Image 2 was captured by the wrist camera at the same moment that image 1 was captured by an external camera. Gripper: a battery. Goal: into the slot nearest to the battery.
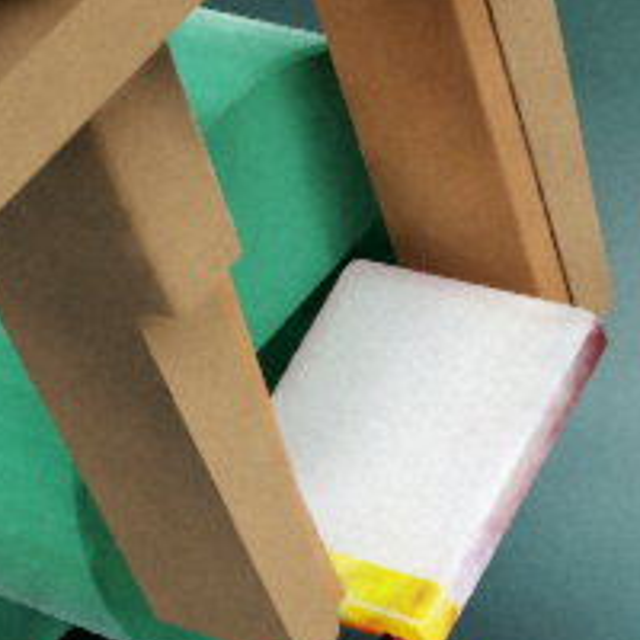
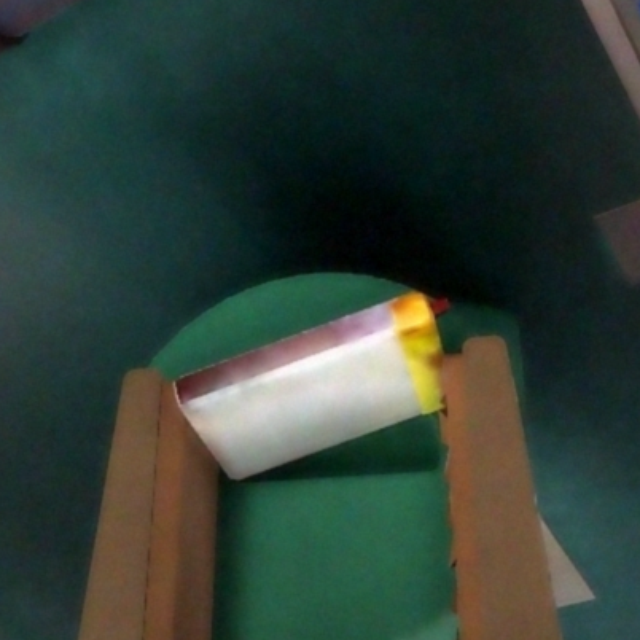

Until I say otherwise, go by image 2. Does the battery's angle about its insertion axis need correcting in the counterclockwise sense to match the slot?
No.
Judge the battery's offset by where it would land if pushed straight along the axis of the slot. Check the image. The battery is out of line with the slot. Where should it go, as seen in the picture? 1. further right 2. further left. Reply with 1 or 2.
2
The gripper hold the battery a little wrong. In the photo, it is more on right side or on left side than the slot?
Right side
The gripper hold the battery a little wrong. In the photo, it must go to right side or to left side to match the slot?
Left side
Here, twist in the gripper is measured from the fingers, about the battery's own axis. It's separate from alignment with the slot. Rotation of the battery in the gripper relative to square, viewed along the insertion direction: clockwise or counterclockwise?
Counterclockwise
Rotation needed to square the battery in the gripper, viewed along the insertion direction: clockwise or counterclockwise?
Clockwise
